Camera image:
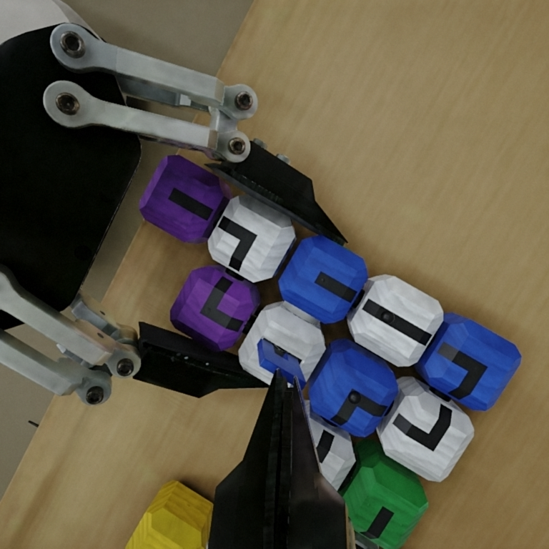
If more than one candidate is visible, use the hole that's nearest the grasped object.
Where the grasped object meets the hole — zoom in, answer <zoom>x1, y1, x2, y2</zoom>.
<zoom>230, 290, 330, 390</zoom>
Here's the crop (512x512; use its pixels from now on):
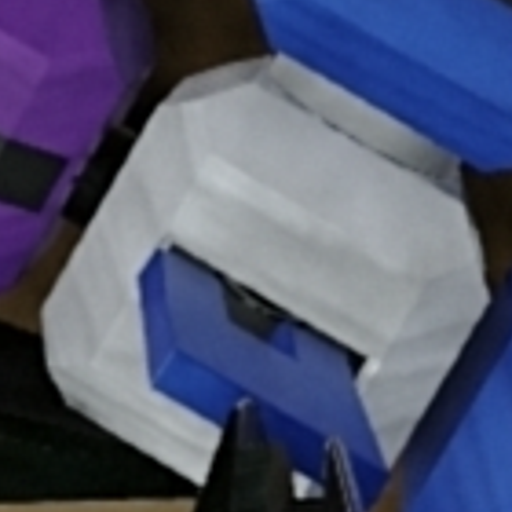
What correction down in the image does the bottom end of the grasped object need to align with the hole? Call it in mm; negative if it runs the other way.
+2.5
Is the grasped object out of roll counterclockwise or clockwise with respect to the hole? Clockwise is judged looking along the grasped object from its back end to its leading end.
clockwise
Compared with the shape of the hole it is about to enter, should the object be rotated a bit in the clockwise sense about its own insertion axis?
No
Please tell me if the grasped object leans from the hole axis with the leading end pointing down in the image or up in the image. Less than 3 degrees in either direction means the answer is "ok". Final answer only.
up
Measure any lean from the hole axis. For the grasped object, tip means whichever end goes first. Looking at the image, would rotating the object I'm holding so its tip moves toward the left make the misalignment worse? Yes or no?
Yes
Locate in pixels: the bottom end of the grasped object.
[238, 304]
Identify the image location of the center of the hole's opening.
[256, 322]
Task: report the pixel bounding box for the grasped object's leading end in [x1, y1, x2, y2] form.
[140, 239, 333, 367]
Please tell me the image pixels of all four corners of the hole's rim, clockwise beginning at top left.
[171, 242], [368, 358], [342, 403], [145, 287]
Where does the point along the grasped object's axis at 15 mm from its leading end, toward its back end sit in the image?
[259, 385]
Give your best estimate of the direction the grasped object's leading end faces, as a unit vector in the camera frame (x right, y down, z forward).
[-0.08, -0.15, 0.98]
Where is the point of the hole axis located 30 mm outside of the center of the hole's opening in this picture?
[215, 450]
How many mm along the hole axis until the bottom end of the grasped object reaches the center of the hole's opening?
Unclear from nearly end-on: probably 0 to 16 mm. A look from the side would settle it.
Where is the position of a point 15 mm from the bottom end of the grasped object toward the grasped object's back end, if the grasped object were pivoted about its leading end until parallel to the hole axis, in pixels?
[216, 360]
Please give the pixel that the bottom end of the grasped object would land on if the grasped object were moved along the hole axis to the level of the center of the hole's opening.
[243, 288]
